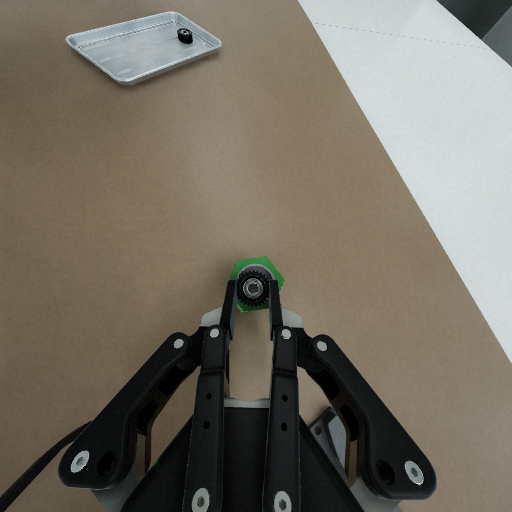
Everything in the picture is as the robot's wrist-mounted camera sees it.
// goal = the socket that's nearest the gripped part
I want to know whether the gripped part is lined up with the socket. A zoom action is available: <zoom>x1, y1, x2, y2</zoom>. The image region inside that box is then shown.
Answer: <zoom>190, 240, 290, 340</zoom>
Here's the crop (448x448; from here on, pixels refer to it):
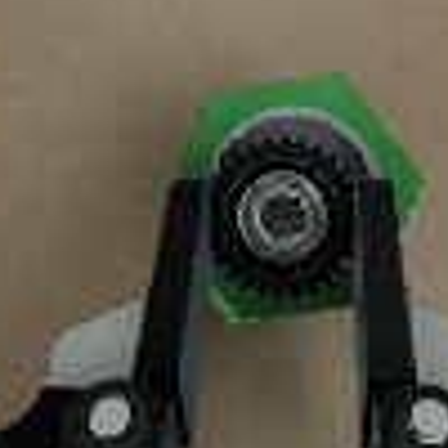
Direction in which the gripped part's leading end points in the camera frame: [0.02, 0.07, 1.00]
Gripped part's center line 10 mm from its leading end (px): (282, 216)
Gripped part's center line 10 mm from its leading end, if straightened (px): (282, 215)
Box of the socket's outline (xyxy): [210, 114, 374, 279]
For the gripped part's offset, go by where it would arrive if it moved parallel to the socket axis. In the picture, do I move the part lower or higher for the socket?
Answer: Move it higher in the picture.
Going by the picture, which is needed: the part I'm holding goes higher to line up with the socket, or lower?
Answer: higher
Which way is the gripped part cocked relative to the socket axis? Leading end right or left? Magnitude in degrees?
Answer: 0°
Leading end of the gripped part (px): (284, 210)
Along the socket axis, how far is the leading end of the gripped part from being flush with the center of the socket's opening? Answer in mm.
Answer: Hard to tell from nearly end-on: probably 0 to 11 mm. A look from the side would settle it.
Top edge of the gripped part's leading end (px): (284, 133)
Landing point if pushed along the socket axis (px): (284, 209)
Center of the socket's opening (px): (292, 196)
